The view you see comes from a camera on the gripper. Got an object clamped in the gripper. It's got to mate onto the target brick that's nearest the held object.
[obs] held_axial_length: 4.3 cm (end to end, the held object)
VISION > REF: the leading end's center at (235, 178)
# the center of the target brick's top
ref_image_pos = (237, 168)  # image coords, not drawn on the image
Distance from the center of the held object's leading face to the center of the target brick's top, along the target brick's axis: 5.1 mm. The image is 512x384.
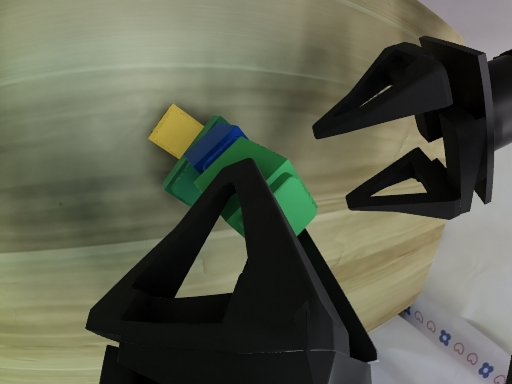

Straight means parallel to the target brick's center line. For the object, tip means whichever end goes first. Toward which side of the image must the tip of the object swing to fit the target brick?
Right
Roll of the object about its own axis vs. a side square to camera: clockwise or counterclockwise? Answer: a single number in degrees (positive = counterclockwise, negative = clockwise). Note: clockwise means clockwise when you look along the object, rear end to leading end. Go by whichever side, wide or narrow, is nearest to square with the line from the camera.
-7
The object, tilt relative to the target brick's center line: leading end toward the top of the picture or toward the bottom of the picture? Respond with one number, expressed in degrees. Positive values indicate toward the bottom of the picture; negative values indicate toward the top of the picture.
-7
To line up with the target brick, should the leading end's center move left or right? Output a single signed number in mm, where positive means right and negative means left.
2.9
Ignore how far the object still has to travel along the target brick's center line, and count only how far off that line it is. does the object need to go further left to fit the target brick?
no
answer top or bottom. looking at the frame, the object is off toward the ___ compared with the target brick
bottom
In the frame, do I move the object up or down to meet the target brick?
up
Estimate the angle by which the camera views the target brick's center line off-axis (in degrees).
23°
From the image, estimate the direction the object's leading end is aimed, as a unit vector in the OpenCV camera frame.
[-0.50, -0.40, 0.77]
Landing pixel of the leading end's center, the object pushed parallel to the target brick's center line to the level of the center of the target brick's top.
(232, 176)
